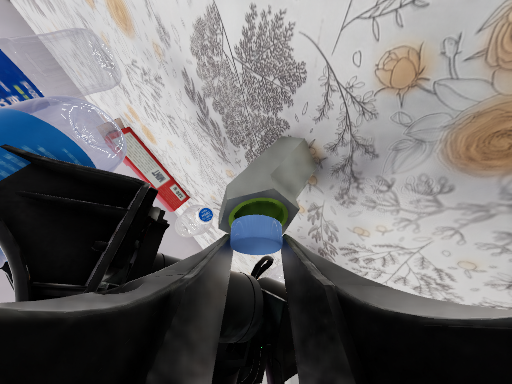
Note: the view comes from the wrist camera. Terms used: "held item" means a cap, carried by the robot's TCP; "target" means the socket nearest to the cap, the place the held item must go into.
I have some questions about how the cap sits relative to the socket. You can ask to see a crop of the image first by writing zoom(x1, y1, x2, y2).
zoom(220, 170, 320, 270)
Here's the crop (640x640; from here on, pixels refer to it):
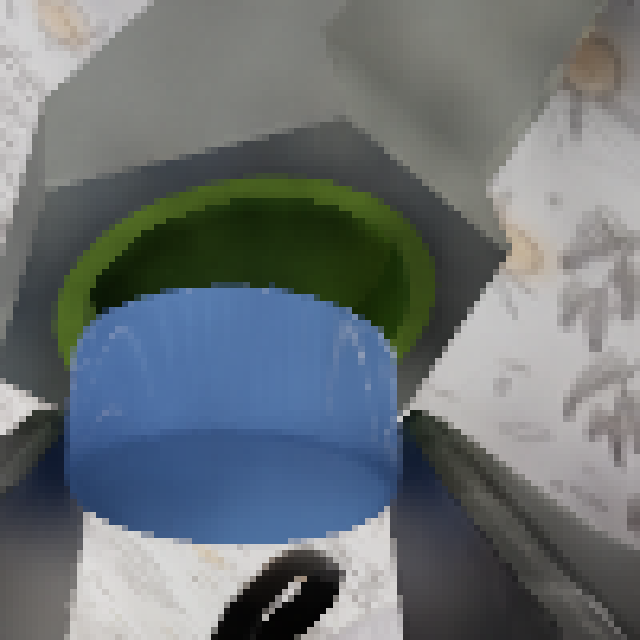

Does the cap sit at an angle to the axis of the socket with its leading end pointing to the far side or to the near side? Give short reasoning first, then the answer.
If it were straight, the cap would be seen about 53° from end-on
It's seen about 64° from end-on
Its tail end leans 64 - 53 = 11° to the far side, so its leading end points to the near side
=> near side

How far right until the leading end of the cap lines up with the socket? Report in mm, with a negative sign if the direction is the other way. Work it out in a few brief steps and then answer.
Leading end at (234, 362), socket at (248, 316)
Gap along the axis ≈ 6.3 mm
Pushed straight in, it lands at (226, 314)
Its miss has a component of 21.0 px left
Scale that way ≈ 9.37 px/mm
Offset = 21.0 / 9.37 = 2.2 mm
=> 2.2
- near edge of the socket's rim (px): (229, 201)
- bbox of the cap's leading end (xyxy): [74, 283, 394, 425]
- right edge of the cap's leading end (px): (394, 359)
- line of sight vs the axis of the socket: 51 deg
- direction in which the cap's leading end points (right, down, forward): [0.02, -0.80, 0.60]
